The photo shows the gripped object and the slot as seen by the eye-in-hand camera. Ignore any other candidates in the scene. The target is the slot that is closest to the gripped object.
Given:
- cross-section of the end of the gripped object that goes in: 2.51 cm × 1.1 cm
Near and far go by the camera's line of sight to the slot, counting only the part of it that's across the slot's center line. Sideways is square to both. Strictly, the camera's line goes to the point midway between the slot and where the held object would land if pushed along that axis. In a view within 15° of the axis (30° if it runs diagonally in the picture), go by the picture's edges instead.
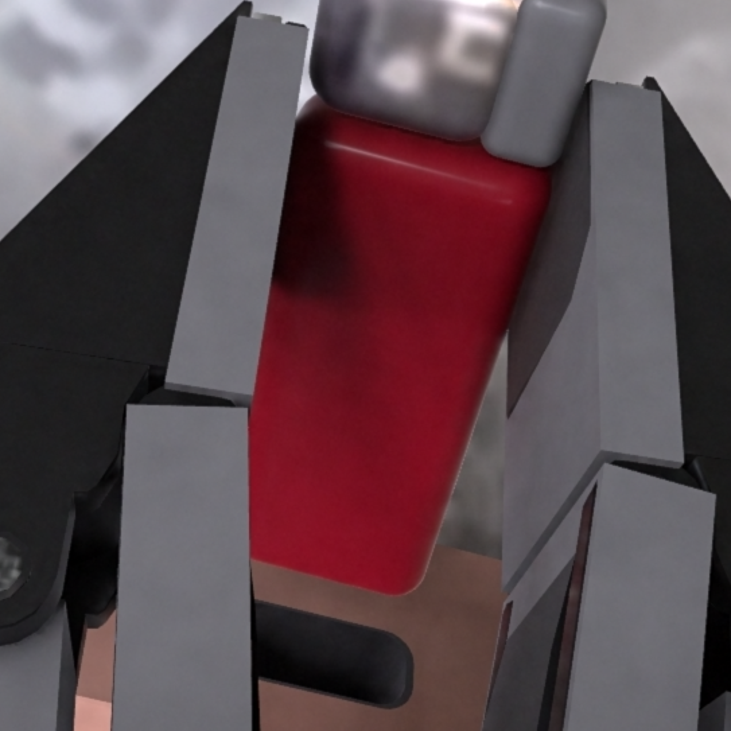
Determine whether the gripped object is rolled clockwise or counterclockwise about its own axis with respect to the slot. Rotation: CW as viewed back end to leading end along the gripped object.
Clockwise
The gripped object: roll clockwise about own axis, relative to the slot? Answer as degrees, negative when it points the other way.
7
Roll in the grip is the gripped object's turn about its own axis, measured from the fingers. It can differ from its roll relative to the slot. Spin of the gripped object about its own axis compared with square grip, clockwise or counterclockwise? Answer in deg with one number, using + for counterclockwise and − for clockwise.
-8
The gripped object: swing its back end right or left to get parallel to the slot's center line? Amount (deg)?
Right, 8°
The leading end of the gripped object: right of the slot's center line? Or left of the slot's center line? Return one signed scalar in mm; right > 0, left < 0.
-5.1
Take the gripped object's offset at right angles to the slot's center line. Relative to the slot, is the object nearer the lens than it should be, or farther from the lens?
Nearer
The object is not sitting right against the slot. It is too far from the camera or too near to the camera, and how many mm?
Too near to the camera, by 3.1 mm.
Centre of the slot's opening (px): (318, 652)
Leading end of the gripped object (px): (323, 557)
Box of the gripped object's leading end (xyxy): [232, 514, 414, 602]
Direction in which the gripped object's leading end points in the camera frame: [-0.17, 0.73, 0.66]
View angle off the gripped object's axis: 41°
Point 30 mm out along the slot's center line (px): (387, 523)
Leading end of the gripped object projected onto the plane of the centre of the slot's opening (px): (277, 652)
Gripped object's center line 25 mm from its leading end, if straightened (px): (387, 426)
